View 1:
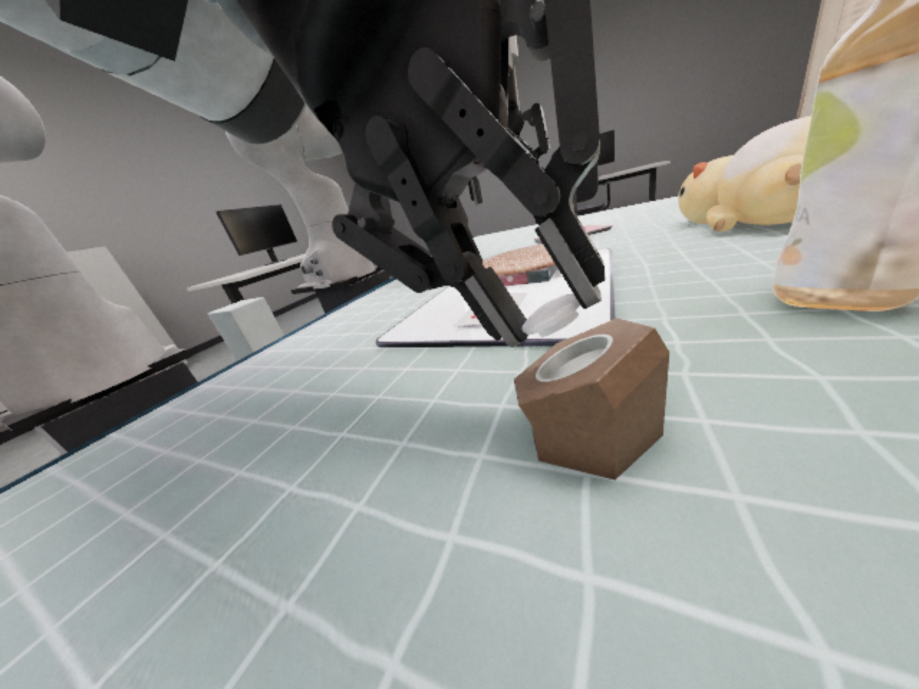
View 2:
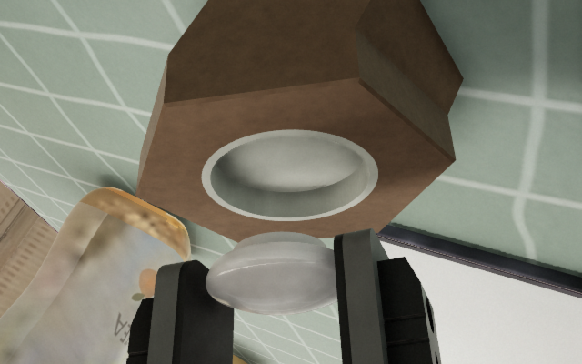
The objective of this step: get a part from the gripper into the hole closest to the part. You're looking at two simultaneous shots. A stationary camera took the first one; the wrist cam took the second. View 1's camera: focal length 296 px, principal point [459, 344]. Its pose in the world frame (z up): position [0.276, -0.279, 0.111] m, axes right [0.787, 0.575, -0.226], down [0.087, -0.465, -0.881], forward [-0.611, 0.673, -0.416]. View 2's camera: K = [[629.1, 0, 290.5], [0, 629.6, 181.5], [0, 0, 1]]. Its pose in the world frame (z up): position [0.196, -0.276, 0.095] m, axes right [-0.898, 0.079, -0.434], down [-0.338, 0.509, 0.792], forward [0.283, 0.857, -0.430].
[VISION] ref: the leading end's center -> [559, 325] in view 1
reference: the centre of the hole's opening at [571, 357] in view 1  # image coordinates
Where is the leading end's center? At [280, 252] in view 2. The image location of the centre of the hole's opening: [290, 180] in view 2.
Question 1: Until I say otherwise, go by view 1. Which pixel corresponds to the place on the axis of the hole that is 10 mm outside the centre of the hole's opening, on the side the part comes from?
[560, 339]

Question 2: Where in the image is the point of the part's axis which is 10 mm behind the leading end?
[547, 306]

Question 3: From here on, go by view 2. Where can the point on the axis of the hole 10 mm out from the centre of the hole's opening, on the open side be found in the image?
[291, 222]

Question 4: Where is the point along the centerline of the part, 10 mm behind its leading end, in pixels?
[281, 299]

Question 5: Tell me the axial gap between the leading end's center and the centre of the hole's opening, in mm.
15.9

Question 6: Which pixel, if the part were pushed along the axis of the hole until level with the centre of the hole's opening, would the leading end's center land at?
[279, 185]

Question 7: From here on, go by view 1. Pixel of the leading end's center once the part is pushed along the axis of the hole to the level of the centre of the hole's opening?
[577, 354]

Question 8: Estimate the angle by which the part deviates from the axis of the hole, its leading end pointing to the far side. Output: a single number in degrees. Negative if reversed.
-1

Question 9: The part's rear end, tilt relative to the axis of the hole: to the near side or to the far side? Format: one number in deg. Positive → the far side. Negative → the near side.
1
